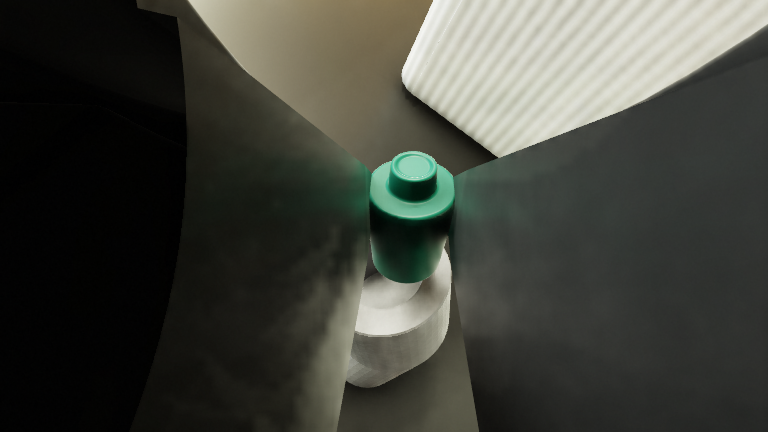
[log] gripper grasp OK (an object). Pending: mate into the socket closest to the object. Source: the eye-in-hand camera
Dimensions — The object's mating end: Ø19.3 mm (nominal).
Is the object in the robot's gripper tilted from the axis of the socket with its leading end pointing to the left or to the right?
Left

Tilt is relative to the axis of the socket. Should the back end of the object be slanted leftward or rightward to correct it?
It should be slanted leftward.

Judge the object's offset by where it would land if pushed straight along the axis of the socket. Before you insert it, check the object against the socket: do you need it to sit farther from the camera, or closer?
Farther

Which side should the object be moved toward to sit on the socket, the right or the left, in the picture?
left

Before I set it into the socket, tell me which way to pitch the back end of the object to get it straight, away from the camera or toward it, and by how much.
Toward the camera by 5°

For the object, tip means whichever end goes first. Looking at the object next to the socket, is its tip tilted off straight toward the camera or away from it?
Its tip is tilted off toward the camera.

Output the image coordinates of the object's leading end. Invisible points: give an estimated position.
(406, 256)

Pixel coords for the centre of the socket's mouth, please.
(383, 271)

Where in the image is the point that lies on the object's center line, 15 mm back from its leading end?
(408, 215)

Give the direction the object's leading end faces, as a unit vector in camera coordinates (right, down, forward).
[0.00, 0.69, 0.72]

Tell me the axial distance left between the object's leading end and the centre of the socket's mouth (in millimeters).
7.5

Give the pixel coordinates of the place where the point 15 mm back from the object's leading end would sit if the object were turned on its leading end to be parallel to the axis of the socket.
(402, 220)

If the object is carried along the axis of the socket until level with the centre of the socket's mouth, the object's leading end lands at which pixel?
(407, 271)
